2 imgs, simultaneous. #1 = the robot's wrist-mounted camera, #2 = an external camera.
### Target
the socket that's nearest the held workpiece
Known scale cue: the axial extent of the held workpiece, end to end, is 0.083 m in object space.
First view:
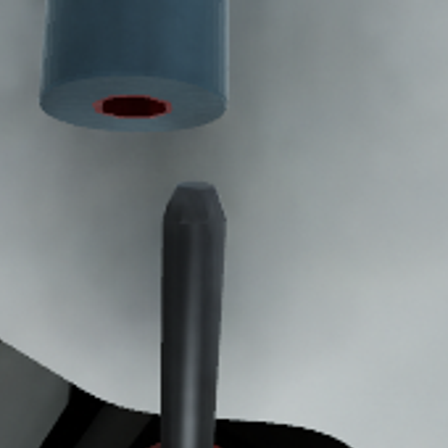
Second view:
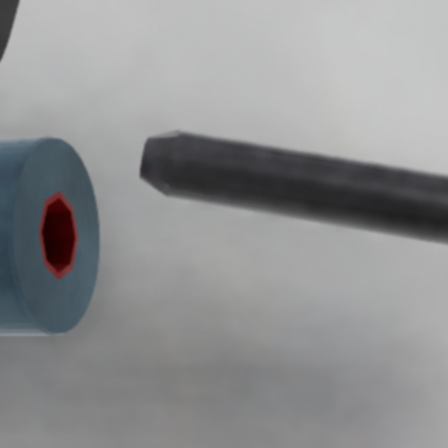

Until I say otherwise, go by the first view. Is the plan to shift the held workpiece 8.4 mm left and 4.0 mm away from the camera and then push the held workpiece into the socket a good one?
No. Swing the held workpiece's rear end 24.1° toward the camera, pivoting on its leading end. Then make that move, and slide it straight in.
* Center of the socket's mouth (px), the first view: (132, 107)
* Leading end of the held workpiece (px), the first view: (195, 184)
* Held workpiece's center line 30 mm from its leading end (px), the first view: (189, 390)
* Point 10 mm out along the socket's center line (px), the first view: (130, 178)
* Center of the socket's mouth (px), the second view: (59, 235)
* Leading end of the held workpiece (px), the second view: (142, 157)
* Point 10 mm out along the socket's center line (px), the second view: (131, 232)
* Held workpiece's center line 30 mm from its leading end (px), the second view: (383, 198)
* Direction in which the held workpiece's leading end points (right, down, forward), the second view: [-0.98, -0.17, 0.08]
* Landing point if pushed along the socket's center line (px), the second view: (60, 162)
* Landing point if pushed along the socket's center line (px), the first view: (197, 99)
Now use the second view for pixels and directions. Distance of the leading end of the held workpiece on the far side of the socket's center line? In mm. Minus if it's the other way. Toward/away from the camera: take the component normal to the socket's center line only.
1.3
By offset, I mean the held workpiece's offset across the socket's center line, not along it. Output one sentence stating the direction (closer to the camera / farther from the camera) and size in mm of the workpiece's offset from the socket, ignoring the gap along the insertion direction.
The workpiece is 1.3 mm farther from the camera.
